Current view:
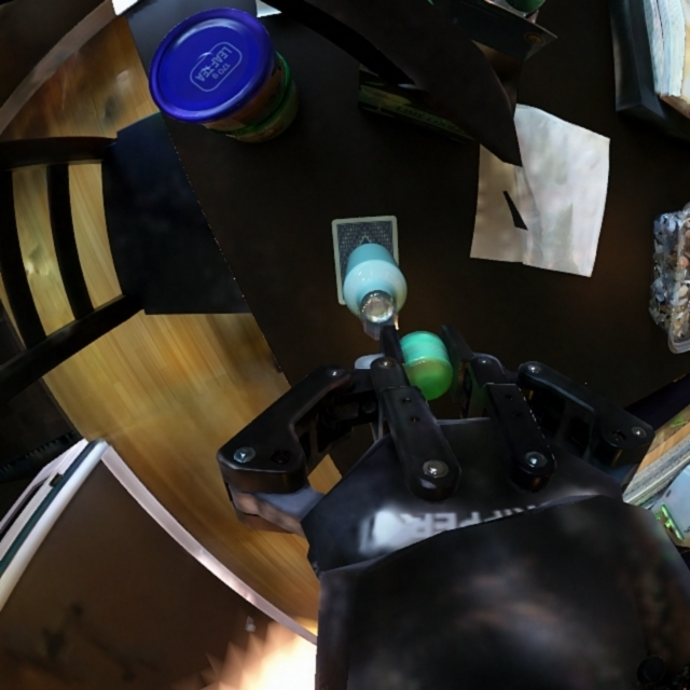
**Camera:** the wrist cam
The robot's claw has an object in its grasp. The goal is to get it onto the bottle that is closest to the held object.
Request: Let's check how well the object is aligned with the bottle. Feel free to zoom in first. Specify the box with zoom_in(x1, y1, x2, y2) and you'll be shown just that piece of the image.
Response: zoom_in(330, 280, 470, 420)
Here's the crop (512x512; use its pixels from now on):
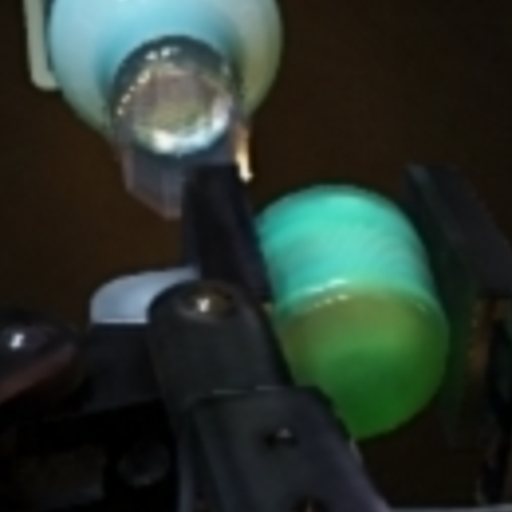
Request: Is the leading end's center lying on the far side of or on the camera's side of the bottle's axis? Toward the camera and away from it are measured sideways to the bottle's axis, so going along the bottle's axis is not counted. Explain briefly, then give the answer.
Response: Leading end at (326, 270), bottle at (184, 159)
Gap along the axis ≈ 37.7 mm
Pushed straight on, it lands at (288, 164)
Its miss has a component of 30.9 px away from the camera
Scale that way ≈ 5.98 px/mm
Offset = 30.9 / 5.98 = 5.2 mm
Answer: Far side
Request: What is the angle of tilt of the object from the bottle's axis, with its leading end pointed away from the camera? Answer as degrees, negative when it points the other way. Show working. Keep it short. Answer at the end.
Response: If it were straight, the object would be seen about 28° from end-on
It's seen about 35° from end-on
Its tail end leans 35 - 28 = 7° away from the camera, so its leading end points towards the camera
Answer: -7
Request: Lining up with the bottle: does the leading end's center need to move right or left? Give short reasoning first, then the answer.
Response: Leading end at (326, 270), bottle at (184, 159)
Gap along the axis ≈ 37.7 mm
Pushed straight on, it lands at (288, 164)
Its miss has a component of 99.2 px right
Scale that way ≈ 6.43 px/mm
Offset = 99.2 / 6.43 = 15.4 mm
Answer: Left
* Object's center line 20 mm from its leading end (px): (352, 365)
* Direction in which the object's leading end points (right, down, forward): [0.02, -0.53, 0.85]
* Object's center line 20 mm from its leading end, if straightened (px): (352, 346)
